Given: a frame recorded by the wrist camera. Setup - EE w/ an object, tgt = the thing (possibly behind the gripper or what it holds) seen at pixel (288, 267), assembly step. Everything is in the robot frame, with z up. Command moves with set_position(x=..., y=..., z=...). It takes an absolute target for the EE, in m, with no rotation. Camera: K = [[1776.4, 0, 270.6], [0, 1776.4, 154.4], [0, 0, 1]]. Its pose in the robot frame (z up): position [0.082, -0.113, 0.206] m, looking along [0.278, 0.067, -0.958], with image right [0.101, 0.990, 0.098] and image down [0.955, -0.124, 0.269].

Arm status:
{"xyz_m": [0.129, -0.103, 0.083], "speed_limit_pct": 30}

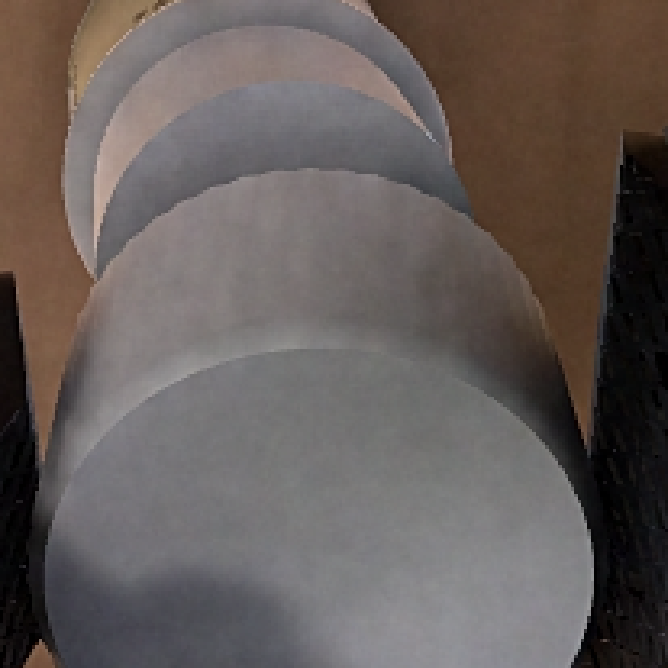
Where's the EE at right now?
[0.129, -0.103, 0.083]
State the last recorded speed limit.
30%
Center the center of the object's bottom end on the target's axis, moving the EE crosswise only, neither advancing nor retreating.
set_position(x=0.125, y=-0.102, z=0.083)
